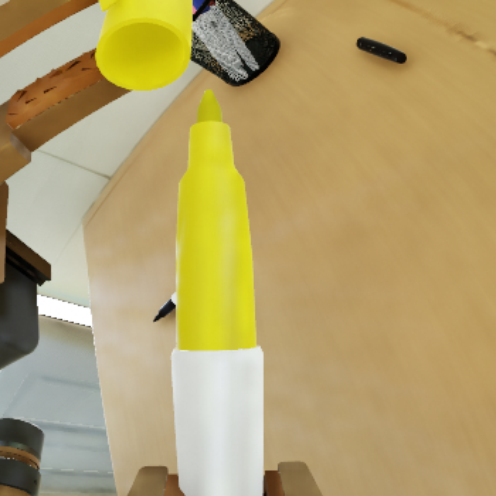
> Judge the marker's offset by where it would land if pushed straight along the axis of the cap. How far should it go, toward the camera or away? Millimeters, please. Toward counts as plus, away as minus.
+2.2 mm
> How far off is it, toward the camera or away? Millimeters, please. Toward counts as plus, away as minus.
-2.2 mm
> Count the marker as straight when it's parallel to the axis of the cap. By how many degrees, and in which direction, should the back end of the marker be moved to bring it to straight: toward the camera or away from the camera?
28.7°, toward the camera
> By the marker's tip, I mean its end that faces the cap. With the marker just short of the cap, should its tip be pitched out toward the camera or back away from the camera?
Back away from the camera
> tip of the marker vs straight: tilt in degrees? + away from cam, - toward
-28.7°
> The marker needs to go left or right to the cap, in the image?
Left
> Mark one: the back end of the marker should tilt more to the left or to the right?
left
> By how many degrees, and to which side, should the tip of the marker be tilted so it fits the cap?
2.8° to the right
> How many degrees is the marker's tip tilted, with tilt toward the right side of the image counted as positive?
-2.8°
